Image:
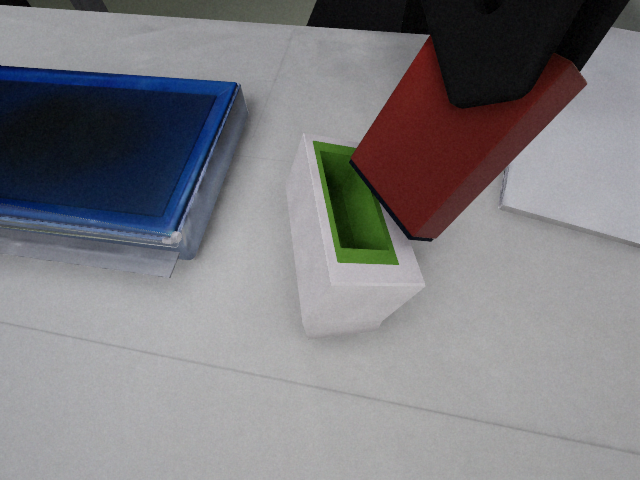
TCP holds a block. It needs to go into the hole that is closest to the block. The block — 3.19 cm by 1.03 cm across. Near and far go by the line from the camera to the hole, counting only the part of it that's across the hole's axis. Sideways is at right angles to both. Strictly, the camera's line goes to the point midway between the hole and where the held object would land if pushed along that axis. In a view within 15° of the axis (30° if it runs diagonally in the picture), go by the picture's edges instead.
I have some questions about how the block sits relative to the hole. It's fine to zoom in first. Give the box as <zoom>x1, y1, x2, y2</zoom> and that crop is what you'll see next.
<zoom>230, 110, 540, 420</zoom>
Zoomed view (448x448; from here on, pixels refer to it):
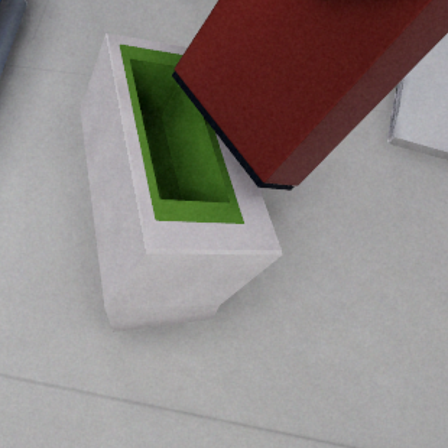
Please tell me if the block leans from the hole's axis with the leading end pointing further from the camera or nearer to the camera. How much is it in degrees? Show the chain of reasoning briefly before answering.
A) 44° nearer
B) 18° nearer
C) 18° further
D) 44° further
If it were straight, the block would be seen about 52° from end-on
It's seen about 70° from end-on
Its back end leans 70 - 52 = 18° further from the camera, so its leading end points nearer to the camera
Answer: B
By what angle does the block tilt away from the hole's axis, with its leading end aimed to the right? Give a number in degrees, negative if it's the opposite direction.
-3
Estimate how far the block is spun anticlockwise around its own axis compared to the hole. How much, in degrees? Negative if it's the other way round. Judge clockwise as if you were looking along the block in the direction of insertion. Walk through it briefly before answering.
Across its leading end, its midline runs from (187, 79) to (276, 190)
Matched to the hole, that would run from (199, 83) to (263, 187)
So it's rolled about 12° anticlockwise
Answer: 12
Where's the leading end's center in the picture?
(227, 129)
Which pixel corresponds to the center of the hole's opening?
(175, 125)
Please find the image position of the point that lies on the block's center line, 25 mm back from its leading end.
(320, 11)
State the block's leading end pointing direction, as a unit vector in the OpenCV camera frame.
[-0.49, 0.69, 0.54]
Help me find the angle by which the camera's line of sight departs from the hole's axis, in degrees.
49°
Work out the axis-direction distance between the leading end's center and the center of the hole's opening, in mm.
4.7 mm
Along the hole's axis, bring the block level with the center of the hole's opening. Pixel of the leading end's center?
(216, 144)
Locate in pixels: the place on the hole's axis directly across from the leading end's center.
(185, 108)
